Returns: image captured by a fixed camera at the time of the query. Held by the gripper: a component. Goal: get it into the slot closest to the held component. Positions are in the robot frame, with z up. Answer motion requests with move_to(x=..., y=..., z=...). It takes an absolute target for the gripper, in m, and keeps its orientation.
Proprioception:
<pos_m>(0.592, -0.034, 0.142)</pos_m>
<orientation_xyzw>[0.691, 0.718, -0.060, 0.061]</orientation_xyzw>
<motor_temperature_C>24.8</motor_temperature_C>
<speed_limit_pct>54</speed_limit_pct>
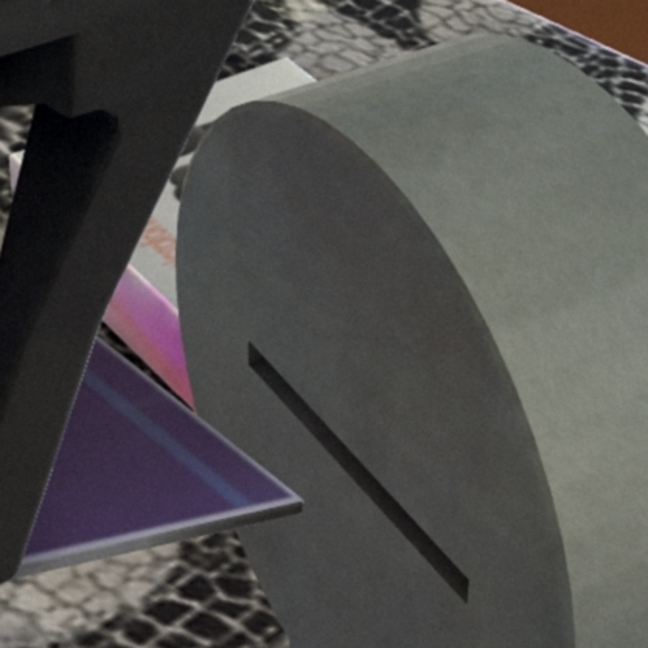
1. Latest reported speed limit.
54%
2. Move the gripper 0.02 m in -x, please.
move_to(x=0.572, y=-0.034, z=0.142)
